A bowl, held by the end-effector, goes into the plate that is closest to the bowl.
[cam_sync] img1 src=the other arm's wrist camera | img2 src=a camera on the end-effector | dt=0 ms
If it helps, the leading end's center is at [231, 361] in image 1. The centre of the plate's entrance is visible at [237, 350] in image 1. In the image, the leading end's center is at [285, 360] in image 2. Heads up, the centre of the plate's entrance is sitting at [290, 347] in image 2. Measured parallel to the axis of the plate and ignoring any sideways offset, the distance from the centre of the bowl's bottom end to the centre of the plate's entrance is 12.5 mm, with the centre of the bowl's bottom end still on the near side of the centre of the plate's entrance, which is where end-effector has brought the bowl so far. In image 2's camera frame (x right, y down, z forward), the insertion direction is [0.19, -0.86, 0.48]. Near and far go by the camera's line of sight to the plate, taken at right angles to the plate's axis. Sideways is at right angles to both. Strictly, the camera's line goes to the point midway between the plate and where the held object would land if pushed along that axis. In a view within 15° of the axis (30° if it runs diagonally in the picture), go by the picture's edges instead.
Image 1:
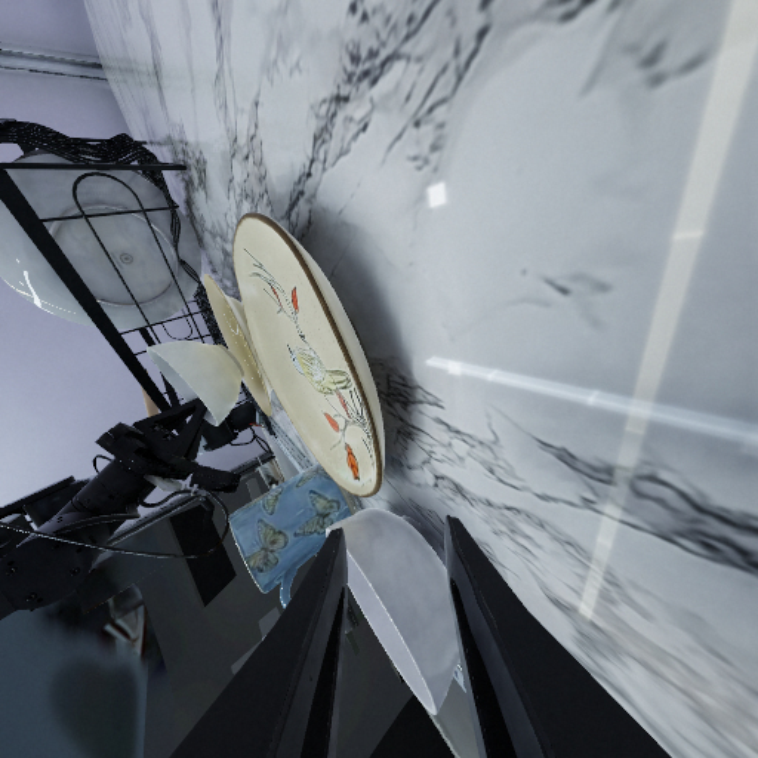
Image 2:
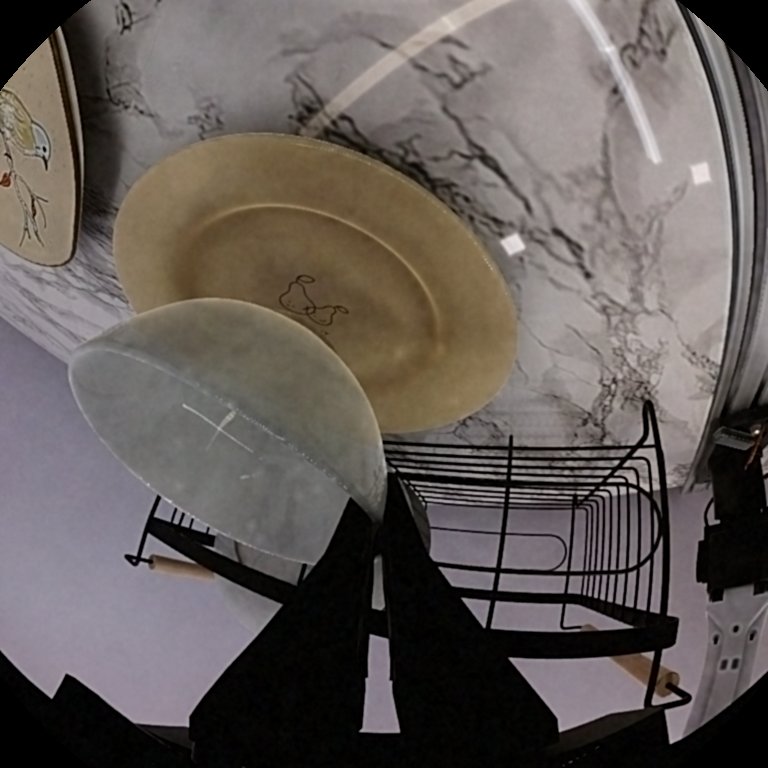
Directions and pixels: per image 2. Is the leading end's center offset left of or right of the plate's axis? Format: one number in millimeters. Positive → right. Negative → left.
0.2
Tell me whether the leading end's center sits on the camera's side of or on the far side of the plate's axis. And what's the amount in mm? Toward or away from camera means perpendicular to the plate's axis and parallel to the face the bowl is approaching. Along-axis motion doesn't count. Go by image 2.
10.1 mm to the camera's side
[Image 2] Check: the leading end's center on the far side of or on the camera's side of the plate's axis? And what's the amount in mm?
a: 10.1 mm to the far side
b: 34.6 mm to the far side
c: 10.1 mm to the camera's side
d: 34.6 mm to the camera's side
c
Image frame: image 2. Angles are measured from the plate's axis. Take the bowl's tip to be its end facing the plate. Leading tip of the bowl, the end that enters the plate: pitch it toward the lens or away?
Toward the lens
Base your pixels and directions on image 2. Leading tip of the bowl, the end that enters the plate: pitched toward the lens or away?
Away
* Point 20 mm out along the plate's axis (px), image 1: [221, 356]
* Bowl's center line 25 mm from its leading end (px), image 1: [213, 371]
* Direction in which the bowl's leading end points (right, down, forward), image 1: [0.58, -0.57, 0.58]
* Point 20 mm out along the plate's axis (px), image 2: [276, 384]
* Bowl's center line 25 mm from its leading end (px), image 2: [258, 403]
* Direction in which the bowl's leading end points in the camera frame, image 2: [0.22, -0.68, 0.70]
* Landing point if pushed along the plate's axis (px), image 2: [295, 337]
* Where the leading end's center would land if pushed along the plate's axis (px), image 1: [240, 357]
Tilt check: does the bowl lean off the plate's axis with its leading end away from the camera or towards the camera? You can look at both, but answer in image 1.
Away
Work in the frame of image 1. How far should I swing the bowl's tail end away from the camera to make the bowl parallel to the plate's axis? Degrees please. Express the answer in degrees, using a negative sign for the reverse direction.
12
